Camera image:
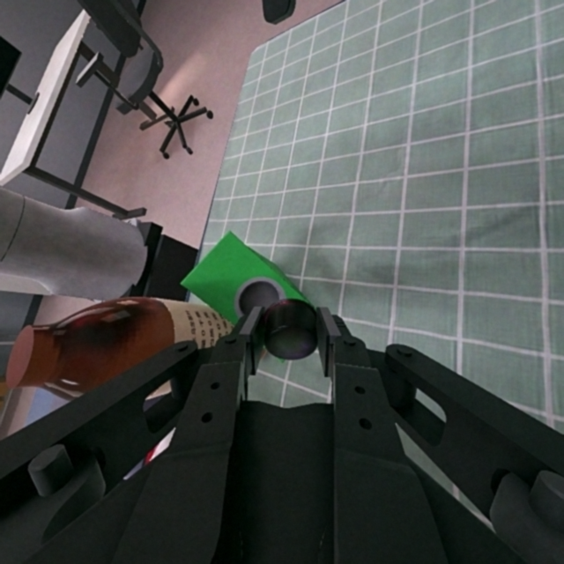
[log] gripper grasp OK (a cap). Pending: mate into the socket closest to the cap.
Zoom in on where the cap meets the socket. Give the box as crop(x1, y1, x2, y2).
crop(220, 250, 340, 370)
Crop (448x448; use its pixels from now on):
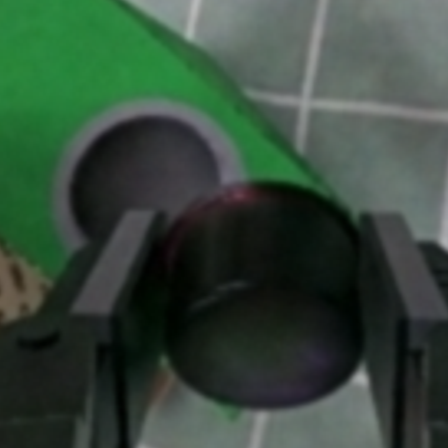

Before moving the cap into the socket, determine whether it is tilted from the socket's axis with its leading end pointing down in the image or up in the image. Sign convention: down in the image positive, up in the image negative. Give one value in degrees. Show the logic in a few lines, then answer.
Leading end at (262, 252)
20 mm back along its center line: (263, 352)
If it were straight, that would be at (299, 287)
The difference has a component of 70.2 px down in the image
At about 6.69 px/mm, that's 70.2 / 6.69 = 10.5 mm
Its tail end leans asin(10.5 / 20) = 32° that way, so its leading end points up in the image
So: -32

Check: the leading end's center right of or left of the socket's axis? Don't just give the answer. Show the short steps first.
Leading end at (262, 252), socket at (152, 197)
Gap along the axis ≈ 37.6 mm
Pushed straight in, it lands at (217, 210)
Its miss has a component of 64.9 px right
Scale that way ≈ 4.51 px/mm
Offset = 64.9 / 4.51 = 14.4 mm
So: right

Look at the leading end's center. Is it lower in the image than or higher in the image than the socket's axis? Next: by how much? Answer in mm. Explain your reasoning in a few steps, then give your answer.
Leading end at (262, 252), socket at (152, 197)
Gap along the axis ≈ 37.6 mm
Pushed straight in, it lands at (217, 210)
Its miss has a component of 15.8 px down in the image
Scale that way ≈ 4.51 px/mm
Offset = 15.8 / 4.51 = 3.5 mm
So: 3.5 mm lower

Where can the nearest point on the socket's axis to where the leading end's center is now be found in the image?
(178, 237)
